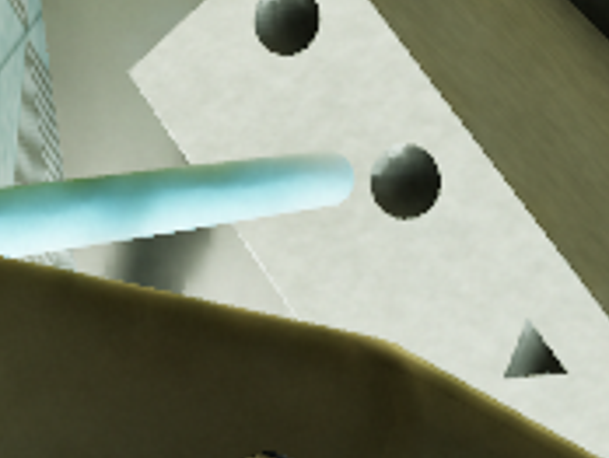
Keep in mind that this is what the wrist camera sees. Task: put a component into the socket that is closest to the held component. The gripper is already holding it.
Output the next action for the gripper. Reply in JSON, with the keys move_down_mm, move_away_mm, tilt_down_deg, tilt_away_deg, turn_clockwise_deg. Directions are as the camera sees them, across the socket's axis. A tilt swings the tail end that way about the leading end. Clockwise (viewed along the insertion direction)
{"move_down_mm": 0.4, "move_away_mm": -2.2, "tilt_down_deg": -4, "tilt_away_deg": 4, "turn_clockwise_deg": 0}

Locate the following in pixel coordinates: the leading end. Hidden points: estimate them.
(331, 177)

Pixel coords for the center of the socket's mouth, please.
(405, 181)

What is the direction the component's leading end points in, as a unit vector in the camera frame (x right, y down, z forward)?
[0.58, -0.02, 0.81]

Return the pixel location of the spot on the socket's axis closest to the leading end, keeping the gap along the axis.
(347, 180)

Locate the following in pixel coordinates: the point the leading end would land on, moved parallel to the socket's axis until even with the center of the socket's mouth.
(389, 177)
